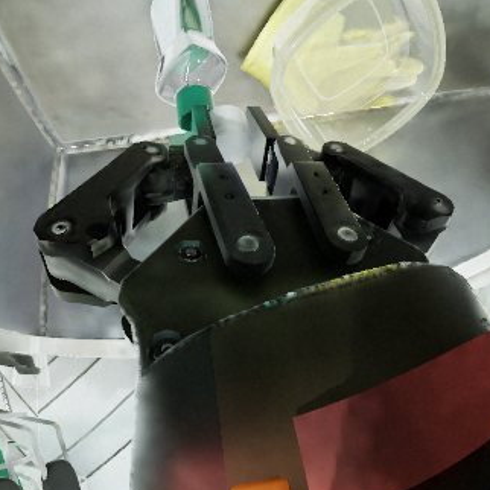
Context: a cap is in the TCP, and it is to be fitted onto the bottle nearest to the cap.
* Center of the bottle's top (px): [197, 121]
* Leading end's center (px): [224, 123]
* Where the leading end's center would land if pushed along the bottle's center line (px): [222, 115]
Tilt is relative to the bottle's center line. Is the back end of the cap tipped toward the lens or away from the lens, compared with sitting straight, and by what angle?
Toward the lens, 13.1°
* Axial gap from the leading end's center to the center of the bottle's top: 0.49 cm
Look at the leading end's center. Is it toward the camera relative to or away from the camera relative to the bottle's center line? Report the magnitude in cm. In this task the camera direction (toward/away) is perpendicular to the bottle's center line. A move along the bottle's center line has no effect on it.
Toward, 0.06 cm
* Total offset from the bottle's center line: 1.32 cm
